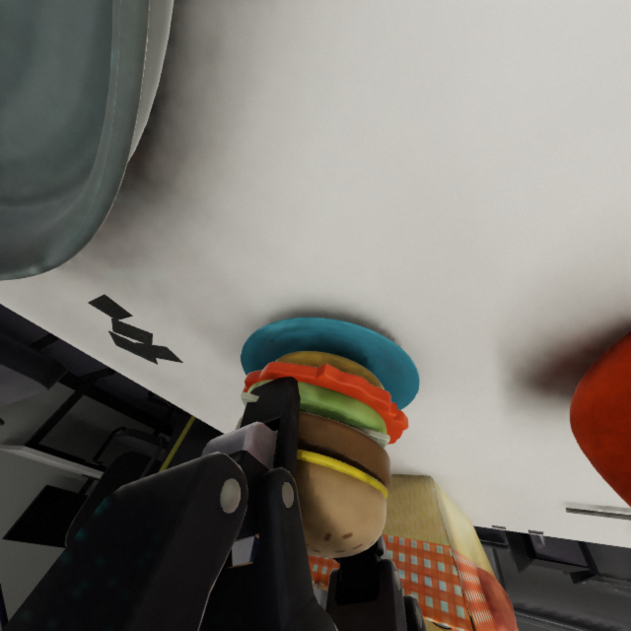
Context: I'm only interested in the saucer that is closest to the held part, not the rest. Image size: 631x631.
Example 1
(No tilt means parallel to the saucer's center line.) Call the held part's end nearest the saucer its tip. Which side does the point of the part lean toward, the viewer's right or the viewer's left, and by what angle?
The viewer's right, 2°
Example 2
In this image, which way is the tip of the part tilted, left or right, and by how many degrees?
Right, 2 degrees
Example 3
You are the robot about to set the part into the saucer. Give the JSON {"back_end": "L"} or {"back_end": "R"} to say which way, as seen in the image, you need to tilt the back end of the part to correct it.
{"back_end": "R"}
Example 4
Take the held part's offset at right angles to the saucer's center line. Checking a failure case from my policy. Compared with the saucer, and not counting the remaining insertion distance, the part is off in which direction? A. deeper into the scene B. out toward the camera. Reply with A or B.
B
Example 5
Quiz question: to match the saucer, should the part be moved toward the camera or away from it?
Away from it
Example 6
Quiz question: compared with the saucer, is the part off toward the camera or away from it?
Toward it
